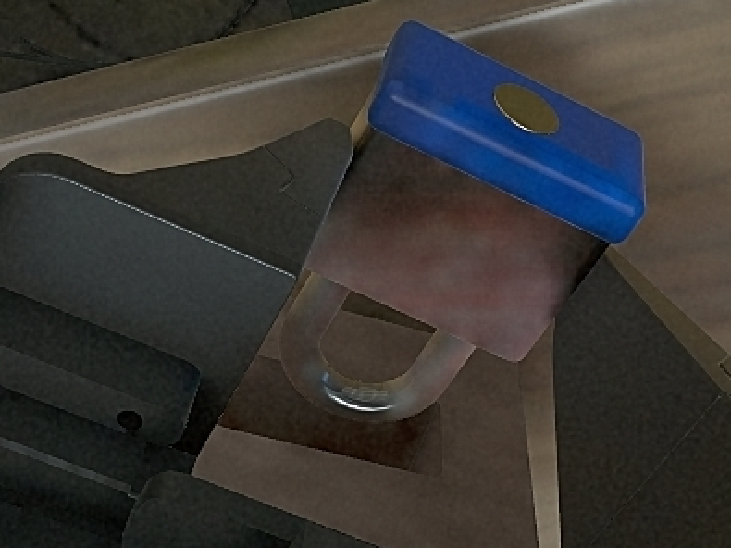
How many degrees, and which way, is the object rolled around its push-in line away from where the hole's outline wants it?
5° clockwise.

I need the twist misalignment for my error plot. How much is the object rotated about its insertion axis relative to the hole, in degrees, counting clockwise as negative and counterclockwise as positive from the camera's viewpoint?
-5°

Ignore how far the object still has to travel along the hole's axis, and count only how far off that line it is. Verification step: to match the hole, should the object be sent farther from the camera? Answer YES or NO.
YES

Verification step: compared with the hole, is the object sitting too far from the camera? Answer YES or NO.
NO

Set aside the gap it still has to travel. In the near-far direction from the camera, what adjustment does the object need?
Move it farther from the camera.

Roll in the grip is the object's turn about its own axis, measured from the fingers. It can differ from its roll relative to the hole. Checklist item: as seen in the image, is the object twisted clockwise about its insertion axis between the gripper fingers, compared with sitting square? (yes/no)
Yes

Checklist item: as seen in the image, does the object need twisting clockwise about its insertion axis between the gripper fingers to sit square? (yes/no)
No

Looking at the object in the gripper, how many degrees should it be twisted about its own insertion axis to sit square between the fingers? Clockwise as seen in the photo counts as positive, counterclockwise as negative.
-2°

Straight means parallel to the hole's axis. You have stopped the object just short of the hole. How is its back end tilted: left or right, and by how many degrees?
Right, 9°

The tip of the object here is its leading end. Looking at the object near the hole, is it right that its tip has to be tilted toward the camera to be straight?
Yes
